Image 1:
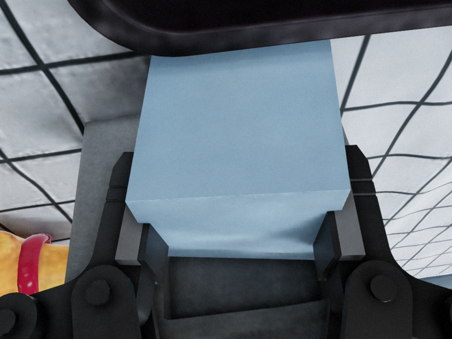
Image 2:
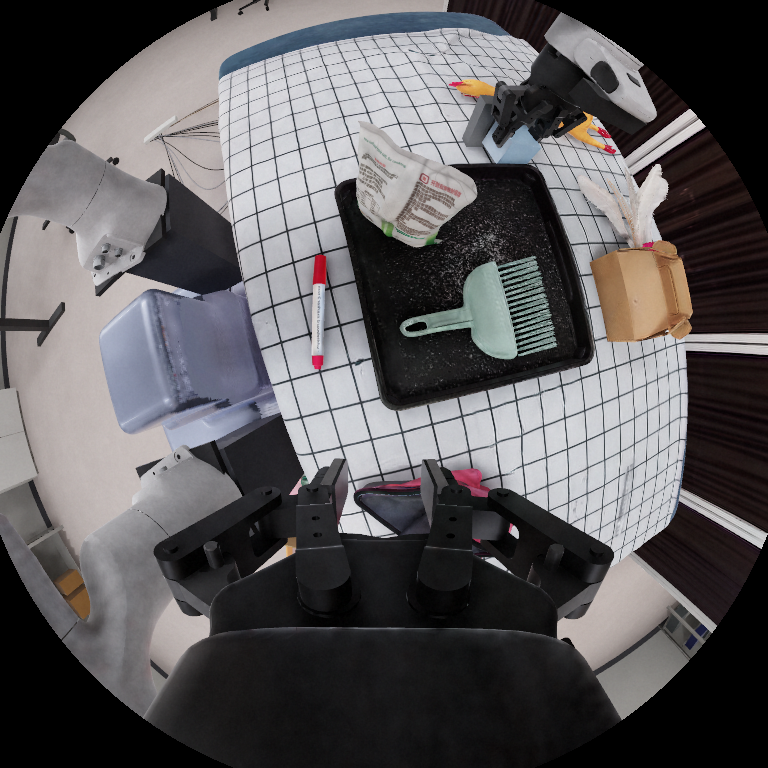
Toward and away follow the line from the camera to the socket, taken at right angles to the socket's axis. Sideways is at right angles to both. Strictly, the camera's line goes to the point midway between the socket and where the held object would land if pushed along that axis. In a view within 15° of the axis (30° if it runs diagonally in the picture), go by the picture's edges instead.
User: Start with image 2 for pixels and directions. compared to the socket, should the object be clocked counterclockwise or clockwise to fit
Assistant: counterclockwise

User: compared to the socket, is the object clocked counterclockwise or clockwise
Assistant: clockwise

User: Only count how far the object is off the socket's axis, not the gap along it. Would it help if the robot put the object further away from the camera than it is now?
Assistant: No

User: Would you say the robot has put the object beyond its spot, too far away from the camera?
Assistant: Yes

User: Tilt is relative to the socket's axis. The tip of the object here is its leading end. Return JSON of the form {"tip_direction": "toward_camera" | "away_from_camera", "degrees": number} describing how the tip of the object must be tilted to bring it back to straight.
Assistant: {"tip_direction": "toward_camera", "degrees": 2}

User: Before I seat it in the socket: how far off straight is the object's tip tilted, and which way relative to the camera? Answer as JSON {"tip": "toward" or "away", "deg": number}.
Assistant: {"tip": "away", "deg": 2}

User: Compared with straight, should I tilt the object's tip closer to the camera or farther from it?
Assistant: Closer to the camera.

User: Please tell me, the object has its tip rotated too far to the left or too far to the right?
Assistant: Too far to the left.

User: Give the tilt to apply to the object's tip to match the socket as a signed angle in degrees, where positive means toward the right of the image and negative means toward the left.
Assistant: +3°

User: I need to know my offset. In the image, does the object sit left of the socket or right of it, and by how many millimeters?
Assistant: Left of it, 11.0 mm

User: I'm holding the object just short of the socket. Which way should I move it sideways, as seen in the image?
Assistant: Right.
